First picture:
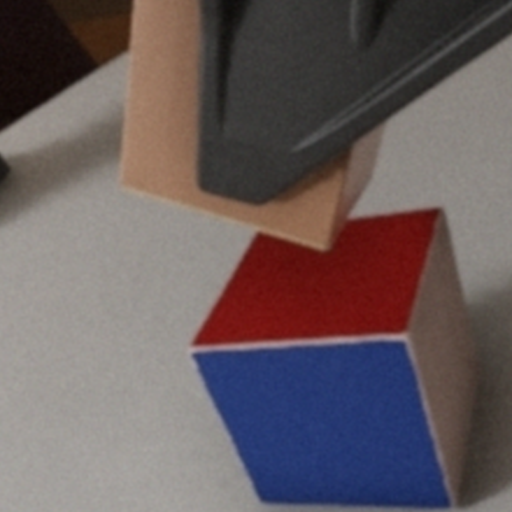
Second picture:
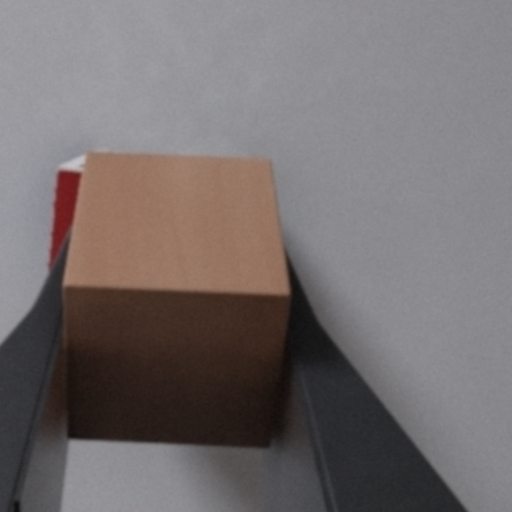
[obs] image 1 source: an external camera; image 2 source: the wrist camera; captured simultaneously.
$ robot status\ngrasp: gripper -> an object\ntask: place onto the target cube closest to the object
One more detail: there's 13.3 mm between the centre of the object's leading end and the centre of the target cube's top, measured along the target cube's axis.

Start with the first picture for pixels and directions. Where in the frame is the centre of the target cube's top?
[320, 273]
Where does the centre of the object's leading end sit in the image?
[256, 187]
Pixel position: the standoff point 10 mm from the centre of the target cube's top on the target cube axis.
[304, 227]
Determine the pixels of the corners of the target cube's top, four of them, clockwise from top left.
[255, 228], [445, 203], [409, 335], [183, 350]
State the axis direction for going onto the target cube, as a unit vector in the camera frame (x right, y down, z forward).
[0.31, 0.78, 0.55]
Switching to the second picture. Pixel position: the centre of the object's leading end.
[174, 226]
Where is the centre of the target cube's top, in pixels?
[129, 261]
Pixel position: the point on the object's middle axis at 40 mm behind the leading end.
[172, 363]
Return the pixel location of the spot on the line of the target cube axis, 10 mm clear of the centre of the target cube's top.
[119, 271]
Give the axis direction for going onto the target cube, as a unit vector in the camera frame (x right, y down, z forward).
[0.19, -0.04, 0.98]
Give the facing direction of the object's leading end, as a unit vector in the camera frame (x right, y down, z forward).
[0.03, -0.49, 0.87]
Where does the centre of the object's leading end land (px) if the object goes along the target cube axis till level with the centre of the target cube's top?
[184, 215]
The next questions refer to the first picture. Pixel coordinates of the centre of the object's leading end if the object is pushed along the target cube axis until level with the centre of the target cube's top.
[277, 246]
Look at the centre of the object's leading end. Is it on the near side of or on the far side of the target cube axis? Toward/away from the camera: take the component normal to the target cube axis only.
far side
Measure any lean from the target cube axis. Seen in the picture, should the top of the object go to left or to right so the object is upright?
left
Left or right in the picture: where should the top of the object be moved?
Left
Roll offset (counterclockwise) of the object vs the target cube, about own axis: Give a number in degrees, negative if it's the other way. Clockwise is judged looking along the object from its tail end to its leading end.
+1
